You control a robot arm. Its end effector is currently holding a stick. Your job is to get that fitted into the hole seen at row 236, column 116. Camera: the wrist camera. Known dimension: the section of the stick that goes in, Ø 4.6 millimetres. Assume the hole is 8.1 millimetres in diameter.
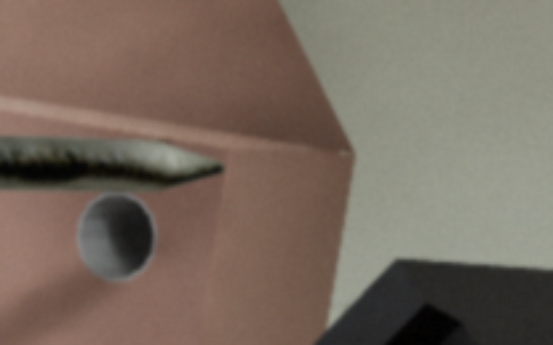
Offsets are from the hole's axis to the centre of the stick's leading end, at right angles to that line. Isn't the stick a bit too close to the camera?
Yes
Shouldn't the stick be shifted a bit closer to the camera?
No
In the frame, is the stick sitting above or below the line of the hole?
Above
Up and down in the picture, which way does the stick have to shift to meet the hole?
Down
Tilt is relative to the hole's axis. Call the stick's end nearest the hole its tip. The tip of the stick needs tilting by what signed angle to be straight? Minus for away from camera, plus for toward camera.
-12°
